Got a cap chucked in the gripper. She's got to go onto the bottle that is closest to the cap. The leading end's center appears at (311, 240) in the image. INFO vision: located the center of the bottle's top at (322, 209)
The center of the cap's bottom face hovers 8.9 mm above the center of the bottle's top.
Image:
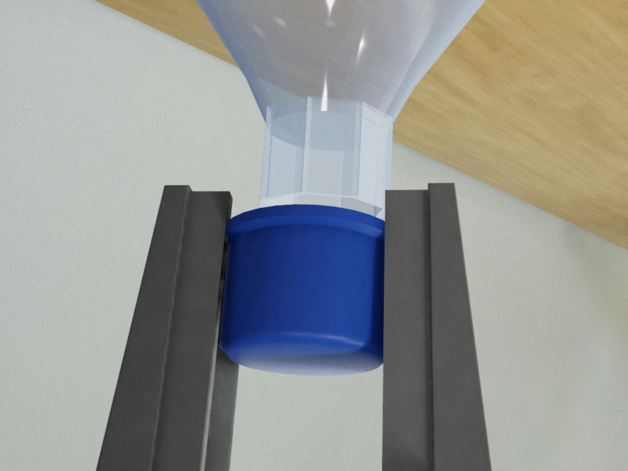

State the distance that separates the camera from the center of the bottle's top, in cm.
15.5 cm
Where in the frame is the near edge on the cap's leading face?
(312, 204)
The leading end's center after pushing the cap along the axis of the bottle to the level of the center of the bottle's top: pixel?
(313, 194)
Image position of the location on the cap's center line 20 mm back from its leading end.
(305, 344)
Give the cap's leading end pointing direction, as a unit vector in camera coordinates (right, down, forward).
[0.04, -0.93, 0.36]
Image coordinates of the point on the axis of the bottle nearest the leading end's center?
(319, 252)
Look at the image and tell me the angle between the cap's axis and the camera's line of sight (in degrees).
69°
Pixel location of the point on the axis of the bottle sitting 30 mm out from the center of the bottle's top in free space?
(313, 356)
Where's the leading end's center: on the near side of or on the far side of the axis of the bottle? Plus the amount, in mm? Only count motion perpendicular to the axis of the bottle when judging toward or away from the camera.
near side, 11.9 mm
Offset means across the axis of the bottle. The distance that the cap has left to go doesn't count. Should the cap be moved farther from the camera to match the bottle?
Yes
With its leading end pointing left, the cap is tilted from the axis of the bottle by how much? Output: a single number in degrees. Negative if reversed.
1
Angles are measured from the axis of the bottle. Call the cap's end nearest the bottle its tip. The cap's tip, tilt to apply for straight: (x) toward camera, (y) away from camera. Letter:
x
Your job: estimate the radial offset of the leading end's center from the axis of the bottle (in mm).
12.1 mm
